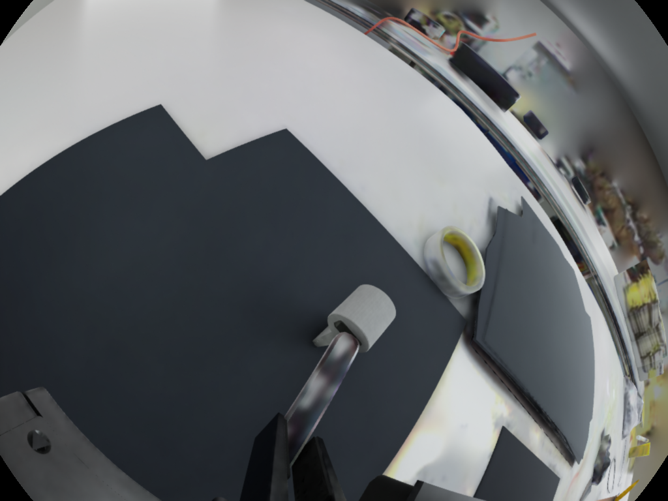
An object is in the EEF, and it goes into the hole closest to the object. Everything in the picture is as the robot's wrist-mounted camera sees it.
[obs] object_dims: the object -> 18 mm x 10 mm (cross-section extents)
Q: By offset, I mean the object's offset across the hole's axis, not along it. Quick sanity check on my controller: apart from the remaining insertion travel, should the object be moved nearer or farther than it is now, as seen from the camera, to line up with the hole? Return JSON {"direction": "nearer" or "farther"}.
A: {"direction": "farther"}

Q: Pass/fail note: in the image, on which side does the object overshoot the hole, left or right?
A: Right

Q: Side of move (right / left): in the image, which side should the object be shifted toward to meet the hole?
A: Left

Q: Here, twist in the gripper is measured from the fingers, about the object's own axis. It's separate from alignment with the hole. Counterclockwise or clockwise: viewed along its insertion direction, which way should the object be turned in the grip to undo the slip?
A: It should be turned clockwise in the grip.

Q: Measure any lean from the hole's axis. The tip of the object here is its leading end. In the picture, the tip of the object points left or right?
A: left

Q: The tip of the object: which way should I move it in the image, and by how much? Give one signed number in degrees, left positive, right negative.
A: -12.5°

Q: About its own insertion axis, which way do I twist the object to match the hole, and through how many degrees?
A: Clockwise, through 8.8 degrees.
